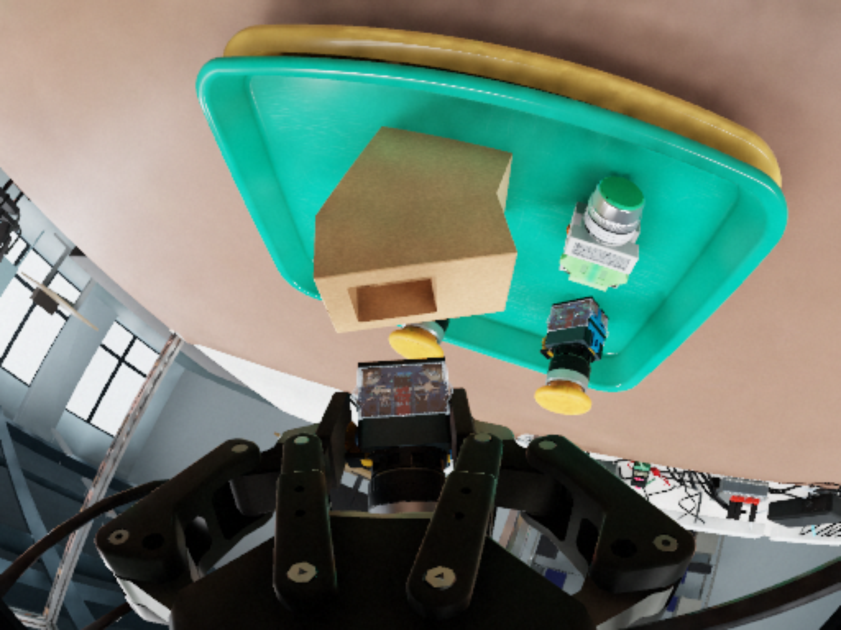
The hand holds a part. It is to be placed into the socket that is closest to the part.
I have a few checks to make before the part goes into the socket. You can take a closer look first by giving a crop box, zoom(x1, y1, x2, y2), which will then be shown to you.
zoom(230, 200, 540, 510)
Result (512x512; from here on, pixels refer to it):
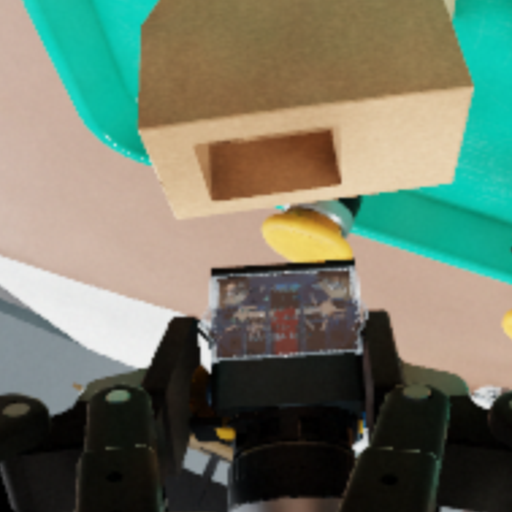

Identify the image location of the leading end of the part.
(286, 293)

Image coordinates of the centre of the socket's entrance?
(271, 166)

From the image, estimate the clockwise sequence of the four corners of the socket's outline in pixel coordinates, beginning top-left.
(192, 144), (340, 124), (341, 185), (211, 202)

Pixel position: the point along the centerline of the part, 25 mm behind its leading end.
(290, 383)

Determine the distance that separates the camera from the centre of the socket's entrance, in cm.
19.6 cm

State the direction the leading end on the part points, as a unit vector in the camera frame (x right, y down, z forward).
[-0.06, -0.77, 0.64]

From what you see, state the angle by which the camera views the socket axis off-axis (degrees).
57

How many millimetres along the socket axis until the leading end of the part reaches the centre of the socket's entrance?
38.1 mm

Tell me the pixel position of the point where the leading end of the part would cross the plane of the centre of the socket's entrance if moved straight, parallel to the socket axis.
(271, 169)

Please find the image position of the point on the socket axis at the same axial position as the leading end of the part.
(286, 291)

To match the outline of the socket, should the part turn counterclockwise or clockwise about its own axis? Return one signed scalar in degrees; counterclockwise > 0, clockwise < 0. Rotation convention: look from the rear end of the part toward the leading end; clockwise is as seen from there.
+1

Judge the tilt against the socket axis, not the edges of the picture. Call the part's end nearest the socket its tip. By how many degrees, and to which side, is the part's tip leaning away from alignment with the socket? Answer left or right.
4 degrees, right

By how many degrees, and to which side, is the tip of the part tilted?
4° to the right

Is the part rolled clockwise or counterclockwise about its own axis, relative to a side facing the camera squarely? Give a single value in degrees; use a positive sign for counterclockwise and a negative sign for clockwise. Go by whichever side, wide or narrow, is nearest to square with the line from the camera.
+3

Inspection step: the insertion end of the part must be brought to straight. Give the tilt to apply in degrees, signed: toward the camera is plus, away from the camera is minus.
9°

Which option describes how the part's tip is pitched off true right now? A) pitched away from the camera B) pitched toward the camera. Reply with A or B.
A

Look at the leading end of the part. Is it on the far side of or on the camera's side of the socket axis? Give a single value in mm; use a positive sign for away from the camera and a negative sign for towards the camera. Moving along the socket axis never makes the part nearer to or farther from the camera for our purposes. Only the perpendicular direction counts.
+1.5
